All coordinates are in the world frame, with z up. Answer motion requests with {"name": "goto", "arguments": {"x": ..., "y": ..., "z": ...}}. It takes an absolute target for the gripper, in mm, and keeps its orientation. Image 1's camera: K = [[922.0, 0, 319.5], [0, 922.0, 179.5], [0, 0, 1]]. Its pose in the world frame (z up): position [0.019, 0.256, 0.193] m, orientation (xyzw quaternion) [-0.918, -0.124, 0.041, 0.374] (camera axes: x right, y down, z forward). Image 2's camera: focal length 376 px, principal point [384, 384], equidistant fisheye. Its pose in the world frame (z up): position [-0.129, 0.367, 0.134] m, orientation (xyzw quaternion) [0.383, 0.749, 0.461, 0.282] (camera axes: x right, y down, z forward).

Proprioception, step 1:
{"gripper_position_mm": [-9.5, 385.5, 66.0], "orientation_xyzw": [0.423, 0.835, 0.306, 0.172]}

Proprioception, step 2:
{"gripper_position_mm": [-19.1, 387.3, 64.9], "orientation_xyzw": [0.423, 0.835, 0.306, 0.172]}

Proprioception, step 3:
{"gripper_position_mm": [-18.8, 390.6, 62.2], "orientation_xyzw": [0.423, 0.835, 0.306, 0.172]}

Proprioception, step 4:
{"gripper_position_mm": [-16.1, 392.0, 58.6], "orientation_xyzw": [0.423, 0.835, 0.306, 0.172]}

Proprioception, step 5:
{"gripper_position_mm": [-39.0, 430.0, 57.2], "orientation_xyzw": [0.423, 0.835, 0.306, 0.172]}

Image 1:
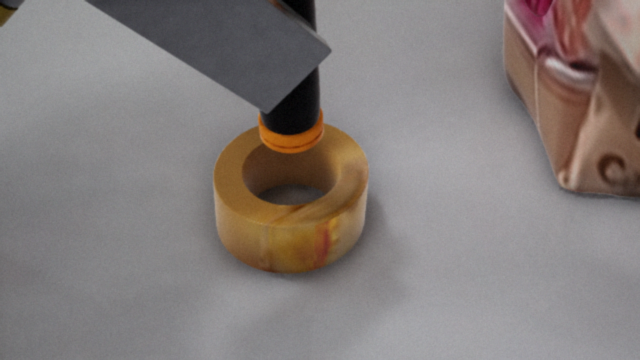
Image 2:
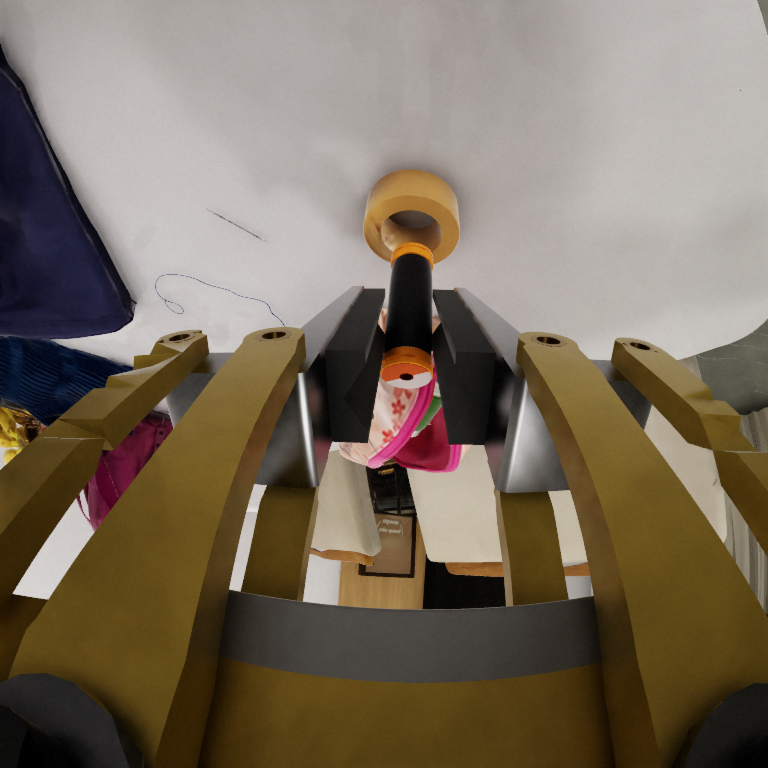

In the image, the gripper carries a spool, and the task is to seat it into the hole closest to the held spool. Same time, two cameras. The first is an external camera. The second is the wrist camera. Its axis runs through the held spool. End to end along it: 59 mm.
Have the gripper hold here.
{"name": "goto", "arguments": {"x": -39.0, "y": 430.0, "z": 57.2}}

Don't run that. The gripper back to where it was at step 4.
{"name": "goto", "arguments": {"x": -16.1, "y": 392.0, "z": 58.6}}

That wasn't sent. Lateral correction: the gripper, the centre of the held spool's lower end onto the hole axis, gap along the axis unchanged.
{"name": "goto", "arguments": {"x": -39.0, "y": 429.2, "z": 57.2}}
